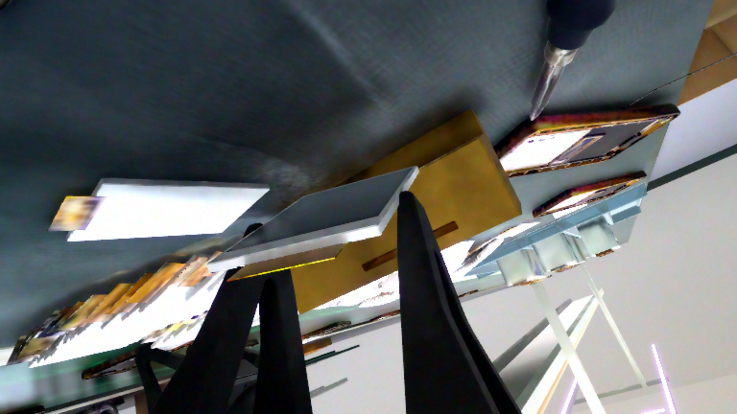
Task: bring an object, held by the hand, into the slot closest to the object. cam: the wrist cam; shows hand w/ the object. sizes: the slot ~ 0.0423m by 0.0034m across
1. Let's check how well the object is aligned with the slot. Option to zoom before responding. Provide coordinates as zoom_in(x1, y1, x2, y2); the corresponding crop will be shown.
zoom_in(160, 0, 520, 360)
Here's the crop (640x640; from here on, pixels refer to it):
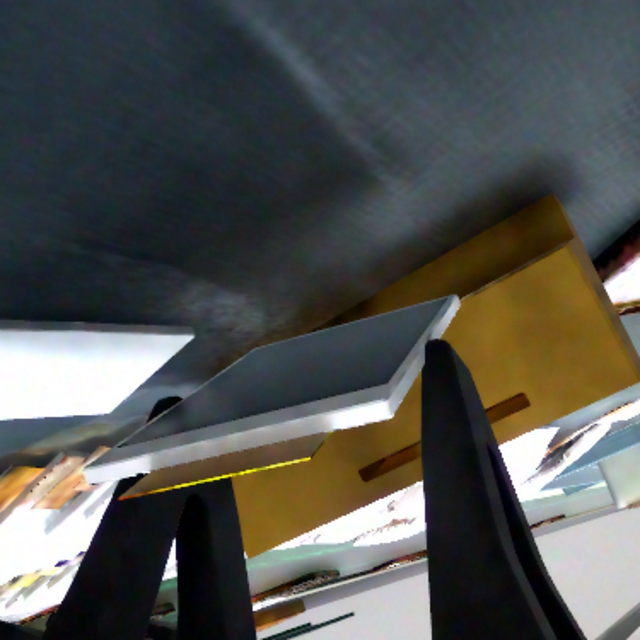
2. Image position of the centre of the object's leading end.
(353, 327)
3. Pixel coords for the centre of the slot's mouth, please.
(440, 439)
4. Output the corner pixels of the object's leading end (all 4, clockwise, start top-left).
(254, 347), (458, 292), (461, 305), (258, 359)
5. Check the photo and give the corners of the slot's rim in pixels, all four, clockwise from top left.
(357, 470), (523, 391), (531, 405), (364, 483)
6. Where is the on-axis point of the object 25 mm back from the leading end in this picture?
(314, 366)
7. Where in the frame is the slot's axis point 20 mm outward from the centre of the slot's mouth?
(416, 470)
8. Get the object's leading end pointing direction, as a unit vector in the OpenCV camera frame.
[0.22, -0.30, 0.93]
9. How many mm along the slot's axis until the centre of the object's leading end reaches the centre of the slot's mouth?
21.8 mm
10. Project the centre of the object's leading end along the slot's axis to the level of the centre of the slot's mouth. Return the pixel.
(387, 310)
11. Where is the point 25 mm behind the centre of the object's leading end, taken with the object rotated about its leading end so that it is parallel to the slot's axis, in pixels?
(301, 353)
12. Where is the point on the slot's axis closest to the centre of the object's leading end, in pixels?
(414, 473)
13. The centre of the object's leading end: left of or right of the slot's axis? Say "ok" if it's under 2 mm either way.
Left
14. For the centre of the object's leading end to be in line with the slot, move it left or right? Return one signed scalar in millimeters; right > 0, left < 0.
12.1
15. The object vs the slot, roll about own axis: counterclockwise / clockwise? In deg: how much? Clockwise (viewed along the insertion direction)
Clockwise, 13.8°
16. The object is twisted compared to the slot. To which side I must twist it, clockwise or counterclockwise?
Counterclockwise
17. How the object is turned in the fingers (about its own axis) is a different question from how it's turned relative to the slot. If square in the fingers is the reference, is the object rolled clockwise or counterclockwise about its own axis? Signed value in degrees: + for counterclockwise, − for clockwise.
2.1
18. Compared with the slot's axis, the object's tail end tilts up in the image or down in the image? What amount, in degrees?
Down, 4.6°
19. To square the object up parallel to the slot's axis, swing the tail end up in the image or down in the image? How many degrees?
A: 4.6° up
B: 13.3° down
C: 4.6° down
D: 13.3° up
A
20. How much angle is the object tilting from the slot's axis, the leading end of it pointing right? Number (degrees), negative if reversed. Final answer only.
-5.0
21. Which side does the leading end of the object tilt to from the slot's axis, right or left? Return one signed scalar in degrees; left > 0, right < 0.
5.0
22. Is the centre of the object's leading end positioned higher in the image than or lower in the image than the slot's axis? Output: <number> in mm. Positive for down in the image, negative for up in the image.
-27.7
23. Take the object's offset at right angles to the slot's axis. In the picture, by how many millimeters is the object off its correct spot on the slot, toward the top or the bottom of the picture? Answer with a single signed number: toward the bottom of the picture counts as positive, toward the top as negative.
-27.7 mm
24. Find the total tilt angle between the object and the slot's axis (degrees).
6.8°
